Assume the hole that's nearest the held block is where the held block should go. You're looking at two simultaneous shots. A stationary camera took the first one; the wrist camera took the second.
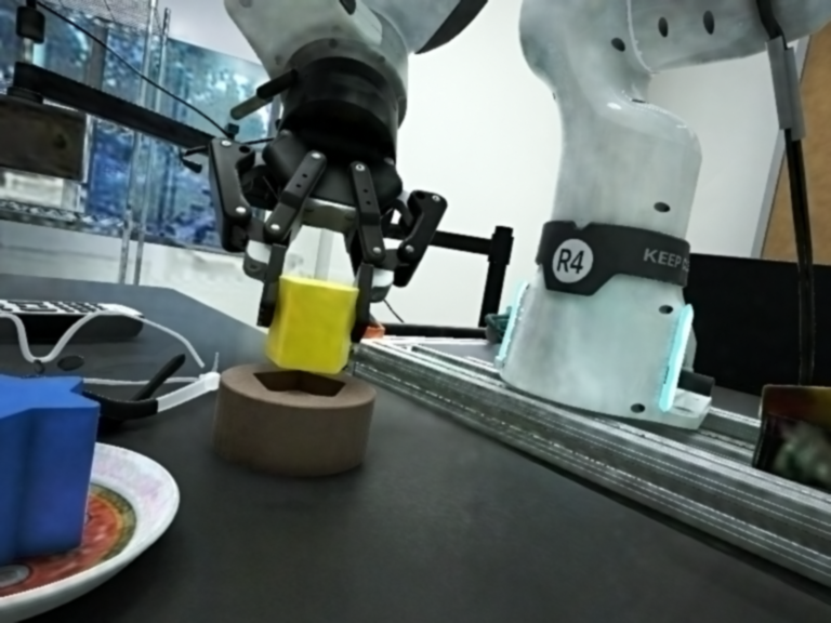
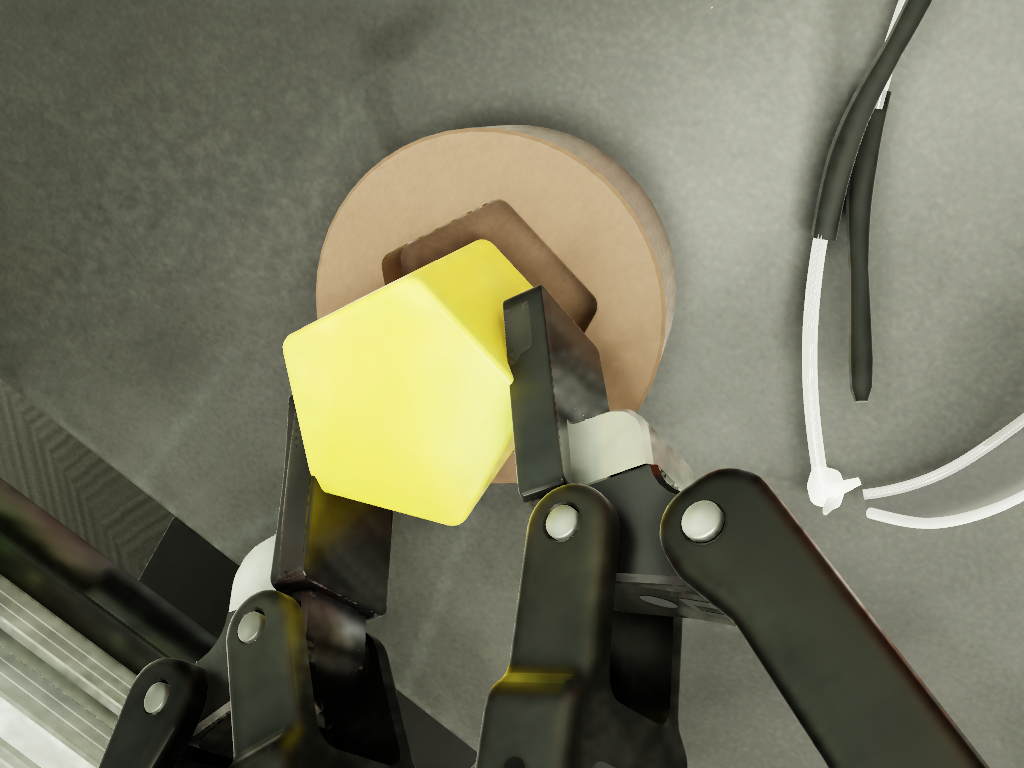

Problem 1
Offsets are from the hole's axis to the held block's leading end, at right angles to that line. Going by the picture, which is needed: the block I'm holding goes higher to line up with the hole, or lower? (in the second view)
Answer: higher
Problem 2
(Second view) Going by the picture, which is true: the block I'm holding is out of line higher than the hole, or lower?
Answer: lower
